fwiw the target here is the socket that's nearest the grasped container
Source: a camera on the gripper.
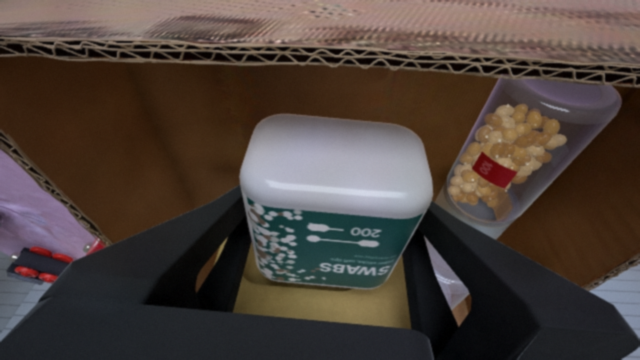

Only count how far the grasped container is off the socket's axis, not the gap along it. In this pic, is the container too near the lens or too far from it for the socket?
Too near
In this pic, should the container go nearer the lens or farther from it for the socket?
Farther
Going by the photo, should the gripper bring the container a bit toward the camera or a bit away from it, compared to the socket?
A bit away from the camera, 4.0 mm.
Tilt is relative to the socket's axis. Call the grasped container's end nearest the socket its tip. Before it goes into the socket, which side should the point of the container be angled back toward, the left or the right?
It should be angled back toward the right.
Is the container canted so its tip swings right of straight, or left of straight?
Left
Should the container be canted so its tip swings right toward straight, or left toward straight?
Right
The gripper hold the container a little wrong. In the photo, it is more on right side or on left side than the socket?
Right side
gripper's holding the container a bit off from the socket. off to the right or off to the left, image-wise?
to the right
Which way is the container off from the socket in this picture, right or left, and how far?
Right, 10.3 mm
